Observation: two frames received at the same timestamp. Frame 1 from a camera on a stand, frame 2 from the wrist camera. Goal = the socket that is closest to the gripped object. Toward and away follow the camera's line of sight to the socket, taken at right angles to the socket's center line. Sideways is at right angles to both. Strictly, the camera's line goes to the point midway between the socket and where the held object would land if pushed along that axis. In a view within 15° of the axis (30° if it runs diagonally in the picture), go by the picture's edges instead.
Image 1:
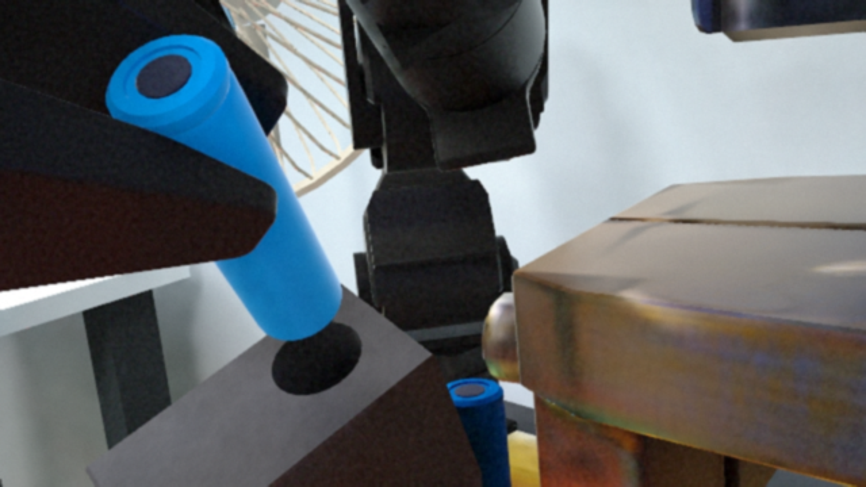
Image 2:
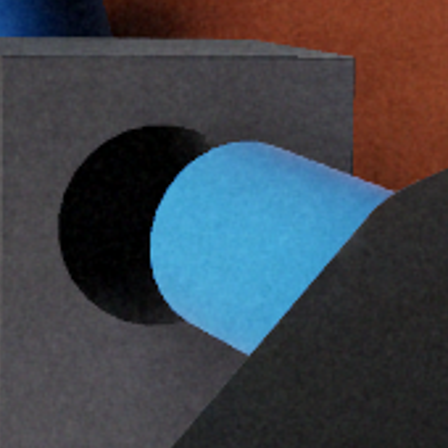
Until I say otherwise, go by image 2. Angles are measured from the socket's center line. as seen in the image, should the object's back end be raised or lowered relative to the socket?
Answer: it should be raised.
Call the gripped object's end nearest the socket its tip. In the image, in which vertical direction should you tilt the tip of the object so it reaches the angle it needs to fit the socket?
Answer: Down
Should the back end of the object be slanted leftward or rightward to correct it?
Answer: It should be slanted leftward.
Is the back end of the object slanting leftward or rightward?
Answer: It slants rightward.
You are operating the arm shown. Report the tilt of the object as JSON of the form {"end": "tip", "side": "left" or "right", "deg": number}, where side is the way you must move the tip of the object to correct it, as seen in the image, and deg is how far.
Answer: {"end": "tip", "side": "right", "deg": 13}
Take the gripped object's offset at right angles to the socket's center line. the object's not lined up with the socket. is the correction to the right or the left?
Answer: to the left
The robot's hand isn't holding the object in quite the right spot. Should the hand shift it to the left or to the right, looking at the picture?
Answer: It should shift it to the left.
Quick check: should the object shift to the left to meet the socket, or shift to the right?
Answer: It should shift to the left.
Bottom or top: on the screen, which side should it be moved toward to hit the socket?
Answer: bottom
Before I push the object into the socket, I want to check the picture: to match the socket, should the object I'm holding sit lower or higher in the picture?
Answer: lower
